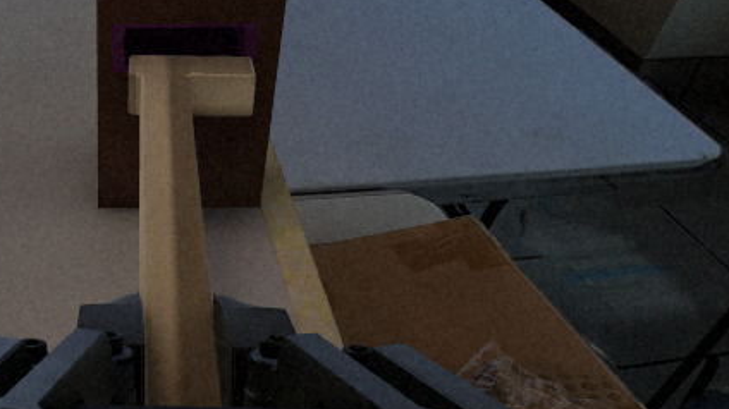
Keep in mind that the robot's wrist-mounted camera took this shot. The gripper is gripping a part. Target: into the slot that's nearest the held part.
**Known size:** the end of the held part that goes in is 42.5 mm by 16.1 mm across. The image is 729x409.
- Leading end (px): (189, 75)
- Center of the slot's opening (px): (184, 48)
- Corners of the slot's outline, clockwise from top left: (124, 28), (246, 27), (242, 67), (124, 68)
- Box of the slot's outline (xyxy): [124, 27, 246, 68]
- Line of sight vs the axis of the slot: 31°
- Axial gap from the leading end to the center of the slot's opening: 0.013 m
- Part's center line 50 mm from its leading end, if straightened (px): (202, 161)
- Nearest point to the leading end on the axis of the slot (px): (187, 67)
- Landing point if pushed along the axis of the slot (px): (186, 55)
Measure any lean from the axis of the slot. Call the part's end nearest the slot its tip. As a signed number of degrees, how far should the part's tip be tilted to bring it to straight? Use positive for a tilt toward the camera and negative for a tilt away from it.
+7°
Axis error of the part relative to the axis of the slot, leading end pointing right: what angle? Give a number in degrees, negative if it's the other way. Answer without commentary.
+1
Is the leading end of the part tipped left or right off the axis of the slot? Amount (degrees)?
Right, 1°
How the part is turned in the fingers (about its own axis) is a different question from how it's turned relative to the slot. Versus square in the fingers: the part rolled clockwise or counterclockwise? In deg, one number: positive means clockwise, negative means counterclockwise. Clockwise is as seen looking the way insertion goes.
0
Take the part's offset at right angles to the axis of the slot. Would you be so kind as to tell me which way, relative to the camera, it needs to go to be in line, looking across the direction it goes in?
Toward the camera
